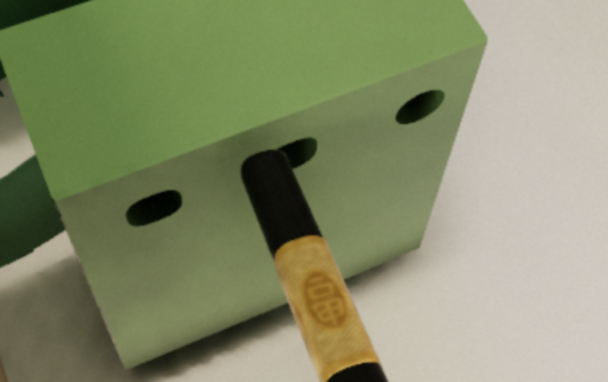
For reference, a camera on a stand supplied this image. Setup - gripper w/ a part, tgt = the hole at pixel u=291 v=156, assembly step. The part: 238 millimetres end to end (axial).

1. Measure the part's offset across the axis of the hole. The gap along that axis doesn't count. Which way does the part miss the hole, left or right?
left

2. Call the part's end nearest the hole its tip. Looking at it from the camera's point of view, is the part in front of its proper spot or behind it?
front

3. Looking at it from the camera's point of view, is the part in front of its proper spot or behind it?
front

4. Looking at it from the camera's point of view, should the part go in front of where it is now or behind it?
behind

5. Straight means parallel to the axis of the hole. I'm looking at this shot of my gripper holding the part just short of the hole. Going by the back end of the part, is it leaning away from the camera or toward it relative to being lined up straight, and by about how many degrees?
Toward the camera, 19°

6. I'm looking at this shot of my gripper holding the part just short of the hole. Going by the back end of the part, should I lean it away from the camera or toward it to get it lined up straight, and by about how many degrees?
Away from the camera, 19°

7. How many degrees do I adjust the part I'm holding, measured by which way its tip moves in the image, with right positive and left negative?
-2°
